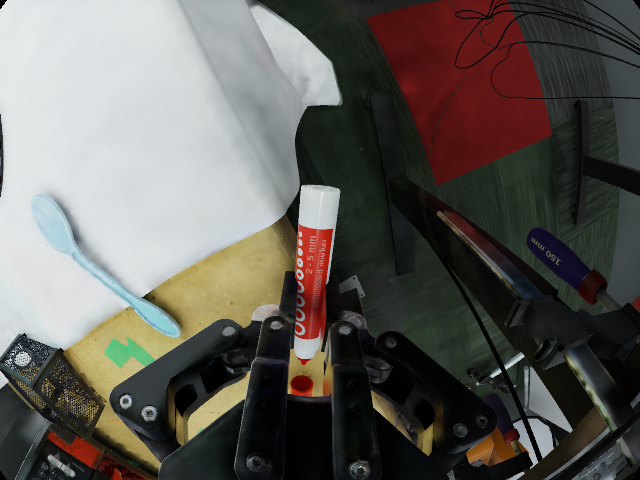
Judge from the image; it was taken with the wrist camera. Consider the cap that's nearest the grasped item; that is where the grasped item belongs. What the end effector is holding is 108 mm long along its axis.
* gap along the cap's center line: 28 mm
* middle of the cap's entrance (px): [301, 383]
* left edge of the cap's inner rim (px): [292, 382]
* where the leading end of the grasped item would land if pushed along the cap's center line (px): [302, 388]
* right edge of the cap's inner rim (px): [311, 384]
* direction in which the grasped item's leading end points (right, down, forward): [-0.10, 0.94, 0.32]
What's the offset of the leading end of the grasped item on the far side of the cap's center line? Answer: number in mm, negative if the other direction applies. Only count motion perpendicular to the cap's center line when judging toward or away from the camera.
-4
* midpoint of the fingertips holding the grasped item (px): [310, 287]
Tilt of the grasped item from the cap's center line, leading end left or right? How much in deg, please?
1° left
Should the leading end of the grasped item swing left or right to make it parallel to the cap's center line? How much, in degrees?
1° right
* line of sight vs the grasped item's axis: 45°
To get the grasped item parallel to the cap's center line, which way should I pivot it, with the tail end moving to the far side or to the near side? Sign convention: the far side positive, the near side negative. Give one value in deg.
-5
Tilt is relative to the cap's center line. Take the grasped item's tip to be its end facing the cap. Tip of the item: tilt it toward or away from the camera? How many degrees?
Away, 5°
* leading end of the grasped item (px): [303, 363]
